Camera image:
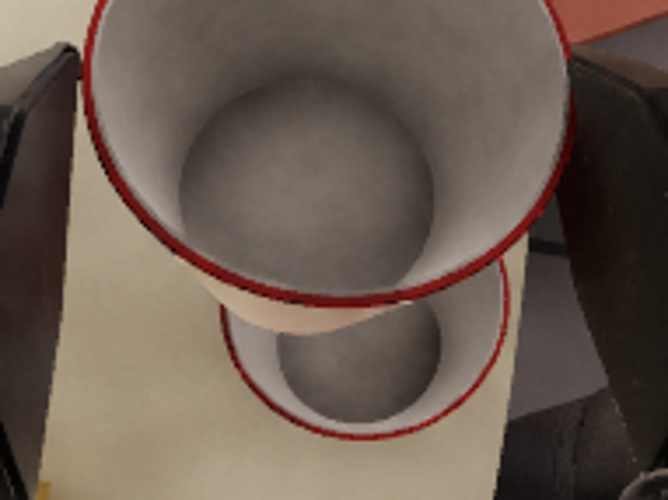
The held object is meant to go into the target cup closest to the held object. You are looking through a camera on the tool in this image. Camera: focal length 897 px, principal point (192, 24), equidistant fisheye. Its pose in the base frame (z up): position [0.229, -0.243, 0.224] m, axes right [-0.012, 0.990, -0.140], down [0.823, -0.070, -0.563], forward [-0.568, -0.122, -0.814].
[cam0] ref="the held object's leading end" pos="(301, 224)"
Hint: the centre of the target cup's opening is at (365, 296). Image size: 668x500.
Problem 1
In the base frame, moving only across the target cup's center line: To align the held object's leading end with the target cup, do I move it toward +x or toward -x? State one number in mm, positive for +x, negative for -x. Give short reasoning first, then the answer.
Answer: Move to the right ≈ 11.0 mm, along [0.07, 1.00, 0.00]
Move away from the viewer ≈ -2.5 mm, along [-1.00, 0.07, 0.00]
x: 11.0 × 0.07 + -2.5 × -1.0 = 3.3 mm
=> 3.3

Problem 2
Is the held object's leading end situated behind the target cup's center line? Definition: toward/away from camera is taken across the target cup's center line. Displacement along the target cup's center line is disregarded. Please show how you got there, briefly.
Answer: Lower end at (301, 224), target cup at (365, 296)
Gap along the axis ≈ 29.9 mm
Pushed straight in, it lands at (306, 283)
Its miss has a component of 12.8 px away from the viewer
Scale that way ≈ 5.13 px/mm
Offset = 12.8 / 5.13 = 2.5 mm
=> Yes

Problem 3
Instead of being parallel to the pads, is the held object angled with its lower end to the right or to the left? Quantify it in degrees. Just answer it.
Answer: 0°

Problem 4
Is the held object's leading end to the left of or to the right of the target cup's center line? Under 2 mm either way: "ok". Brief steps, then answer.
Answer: Lower end at (301, 224), target cup at (365, 296)
Gap along the axis ≈ 29.9 mm
Pushed straight in, it lands at (306, 283)
Its miss has a component of 59.7 px to the left
Scale that way ≈ 5.43 px/mm
Offset = 59.7 / 5.43 = 11.0 mm
=> Left

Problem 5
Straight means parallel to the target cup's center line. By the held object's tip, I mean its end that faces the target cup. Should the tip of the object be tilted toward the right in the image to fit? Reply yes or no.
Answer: yes

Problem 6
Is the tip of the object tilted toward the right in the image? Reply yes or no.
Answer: no

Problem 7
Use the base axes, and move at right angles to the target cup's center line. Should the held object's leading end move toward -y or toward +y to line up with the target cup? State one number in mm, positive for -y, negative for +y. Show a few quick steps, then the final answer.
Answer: Move to the right ≈ 11.0 mm, along [0.07, 1.00, 0.00]
Move away from the viewer ≈ -2.5 mm, along [-1.00, 0.07, 0.00]
y: 11.0 × 1.0 + -2.5 × 0.07 = 10.8 mm
=> -10.8

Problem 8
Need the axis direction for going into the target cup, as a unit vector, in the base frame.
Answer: [0.00, 0.00, -1.00]

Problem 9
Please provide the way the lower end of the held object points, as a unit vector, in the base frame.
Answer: [-0.02, -0.11, -0.99]

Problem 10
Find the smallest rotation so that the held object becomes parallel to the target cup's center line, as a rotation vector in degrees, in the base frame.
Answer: [6, -1, 0]

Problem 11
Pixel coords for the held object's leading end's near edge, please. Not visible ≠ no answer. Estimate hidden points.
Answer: (297, 336)

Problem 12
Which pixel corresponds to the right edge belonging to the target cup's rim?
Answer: (501, 293)

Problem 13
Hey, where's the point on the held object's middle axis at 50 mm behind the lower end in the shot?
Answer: (335, 58)

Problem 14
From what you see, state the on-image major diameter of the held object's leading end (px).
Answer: 228 px

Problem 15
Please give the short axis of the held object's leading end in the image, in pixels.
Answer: 211 px

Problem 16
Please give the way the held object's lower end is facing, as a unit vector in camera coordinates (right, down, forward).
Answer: [0.03, 0.55, 0.84]

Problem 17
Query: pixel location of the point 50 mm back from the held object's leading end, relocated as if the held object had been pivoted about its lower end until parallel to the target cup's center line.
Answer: (284, 50)
